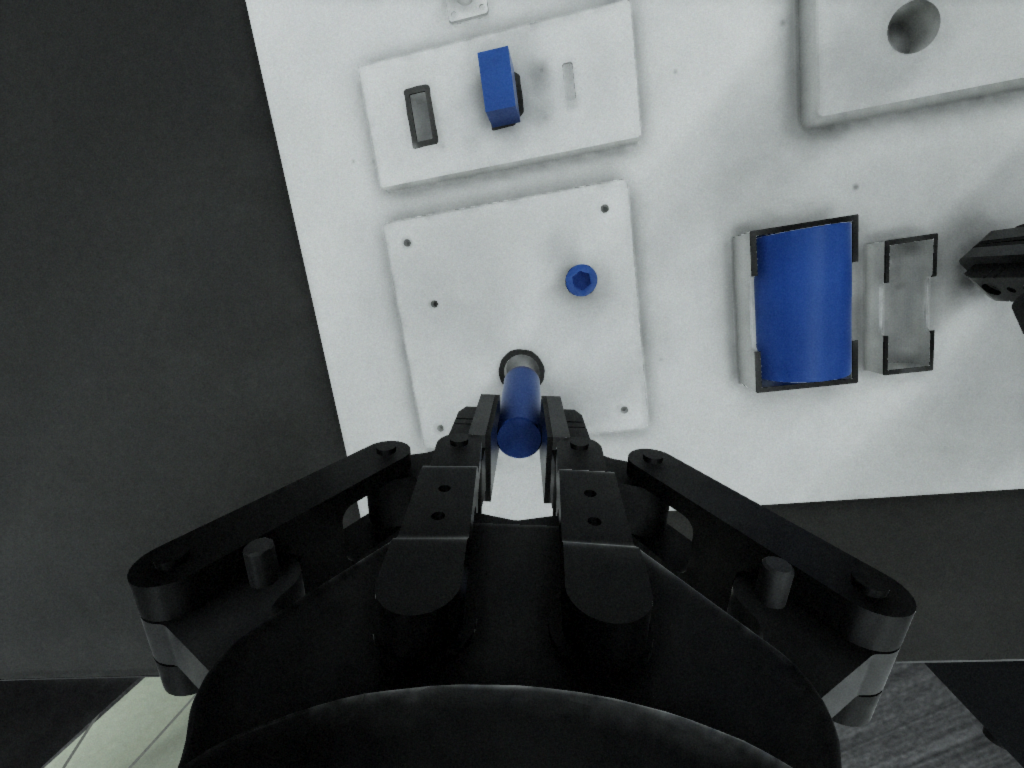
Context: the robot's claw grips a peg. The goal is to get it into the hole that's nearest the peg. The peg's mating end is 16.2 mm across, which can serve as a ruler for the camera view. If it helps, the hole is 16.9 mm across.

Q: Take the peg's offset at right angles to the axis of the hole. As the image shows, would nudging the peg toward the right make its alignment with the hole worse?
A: Yes
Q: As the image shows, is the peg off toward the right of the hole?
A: Yes
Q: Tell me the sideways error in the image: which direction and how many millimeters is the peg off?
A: Right, 1.6 mm
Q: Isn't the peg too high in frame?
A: No
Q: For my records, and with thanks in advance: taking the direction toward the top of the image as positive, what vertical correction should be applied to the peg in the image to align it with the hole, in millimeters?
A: +2.4 mm
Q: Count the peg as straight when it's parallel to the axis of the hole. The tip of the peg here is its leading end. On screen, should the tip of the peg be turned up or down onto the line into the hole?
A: down
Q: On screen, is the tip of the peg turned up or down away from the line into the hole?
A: up
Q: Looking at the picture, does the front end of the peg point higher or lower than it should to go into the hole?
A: higher
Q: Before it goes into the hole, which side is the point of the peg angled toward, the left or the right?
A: It's angled toward the left.
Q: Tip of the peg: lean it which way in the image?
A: Right
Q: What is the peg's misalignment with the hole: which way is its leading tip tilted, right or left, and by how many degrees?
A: Left, 5 degrees
